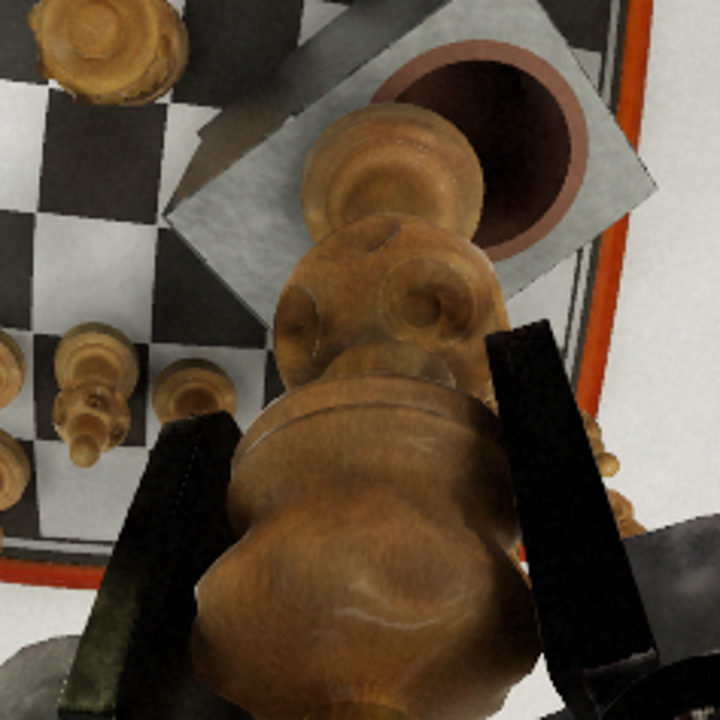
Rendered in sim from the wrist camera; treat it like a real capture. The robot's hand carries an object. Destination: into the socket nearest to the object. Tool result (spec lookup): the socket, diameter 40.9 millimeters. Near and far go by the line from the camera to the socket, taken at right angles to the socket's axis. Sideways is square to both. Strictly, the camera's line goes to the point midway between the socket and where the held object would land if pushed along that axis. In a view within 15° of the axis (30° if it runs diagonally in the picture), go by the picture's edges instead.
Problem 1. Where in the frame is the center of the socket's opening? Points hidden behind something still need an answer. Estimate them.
(474, 159)

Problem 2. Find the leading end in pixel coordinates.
(391, 187)

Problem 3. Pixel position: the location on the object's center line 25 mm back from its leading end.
(392, 244)

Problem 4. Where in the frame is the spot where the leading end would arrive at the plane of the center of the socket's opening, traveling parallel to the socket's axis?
(390, 183)

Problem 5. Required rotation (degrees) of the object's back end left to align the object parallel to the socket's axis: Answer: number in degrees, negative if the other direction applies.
-5
